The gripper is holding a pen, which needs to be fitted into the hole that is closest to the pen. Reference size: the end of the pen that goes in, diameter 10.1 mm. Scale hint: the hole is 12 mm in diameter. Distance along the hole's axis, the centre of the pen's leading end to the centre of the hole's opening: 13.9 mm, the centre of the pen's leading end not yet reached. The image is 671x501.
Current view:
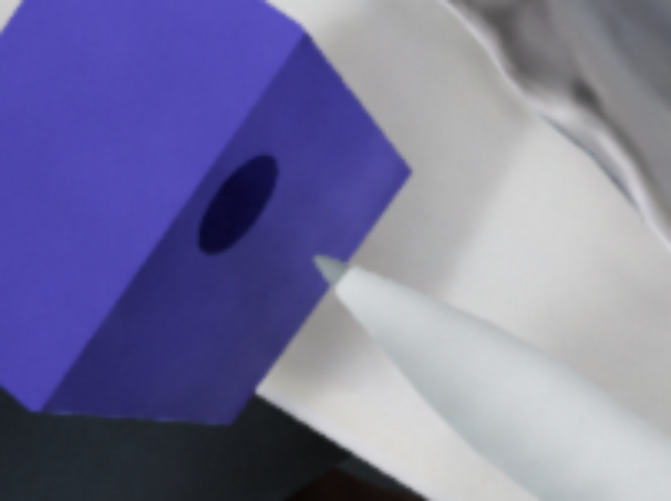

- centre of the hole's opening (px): (238, 205)
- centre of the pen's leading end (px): (315, 257)
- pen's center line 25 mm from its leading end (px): (547, 429)
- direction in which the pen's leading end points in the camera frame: [-0.77, -0.59, 0.23]
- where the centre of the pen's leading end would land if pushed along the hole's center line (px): (197, 170)
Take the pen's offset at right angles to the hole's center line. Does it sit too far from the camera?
No.
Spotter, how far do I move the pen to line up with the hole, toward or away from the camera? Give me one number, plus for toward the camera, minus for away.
-11.8 mm
